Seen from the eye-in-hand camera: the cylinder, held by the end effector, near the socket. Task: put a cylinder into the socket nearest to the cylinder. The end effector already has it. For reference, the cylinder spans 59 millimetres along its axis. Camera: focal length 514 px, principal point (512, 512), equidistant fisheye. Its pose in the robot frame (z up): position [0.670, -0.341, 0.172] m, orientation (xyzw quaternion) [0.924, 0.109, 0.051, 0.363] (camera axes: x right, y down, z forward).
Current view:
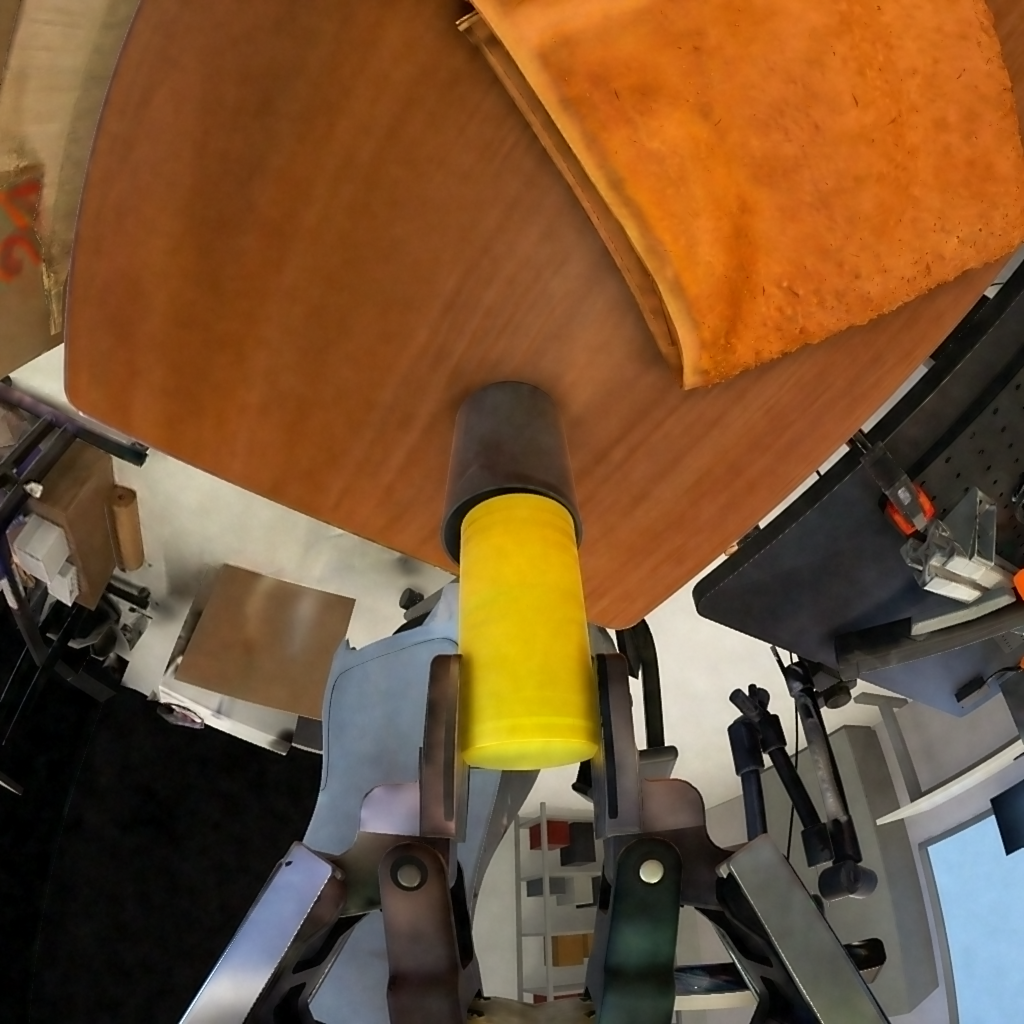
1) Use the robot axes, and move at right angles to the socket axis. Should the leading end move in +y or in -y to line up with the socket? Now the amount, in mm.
18.0 mm -y
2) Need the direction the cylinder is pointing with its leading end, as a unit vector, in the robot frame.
[-0.05, 0.12, -0.99]
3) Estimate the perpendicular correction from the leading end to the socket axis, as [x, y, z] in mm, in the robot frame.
[3.0, -18.0, 0.0]
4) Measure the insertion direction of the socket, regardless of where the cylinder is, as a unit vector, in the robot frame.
[0.00, 0.00, -1.00]
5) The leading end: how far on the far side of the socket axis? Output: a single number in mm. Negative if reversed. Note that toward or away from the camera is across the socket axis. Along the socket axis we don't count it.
-18.1
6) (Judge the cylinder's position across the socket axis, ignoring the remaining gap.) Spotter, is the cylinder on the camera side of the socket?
Yes
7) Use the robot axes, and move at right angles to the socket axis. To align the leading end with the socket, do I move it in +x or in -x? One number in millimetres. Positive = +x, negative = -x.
3.0
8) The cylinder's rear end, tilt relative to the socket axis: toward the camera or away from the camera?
away
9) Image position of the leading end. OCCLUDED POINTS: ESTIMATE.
(517, 529)
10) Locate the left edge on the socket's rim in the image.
(444, 540)
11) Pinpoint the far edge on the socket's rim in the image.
(512, 581)
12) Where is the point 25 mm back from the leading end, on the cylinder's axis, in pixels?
(522, 614)
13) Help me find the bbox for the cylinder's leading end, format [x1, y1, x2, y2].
[461, 492, 573, 561]
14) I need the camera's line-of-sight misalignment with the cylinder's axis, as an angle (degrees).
53
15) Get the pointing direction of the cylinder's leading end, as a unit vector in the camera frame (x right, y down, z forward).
[-0.04, -0.77, 0.63]
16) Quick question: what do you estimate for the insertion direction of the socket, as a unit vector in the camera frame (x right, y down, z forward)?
[-0.02, -0.68, 0.73]
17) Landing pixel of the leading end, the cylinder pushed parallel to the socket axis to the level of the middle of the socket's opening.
(516, 494)
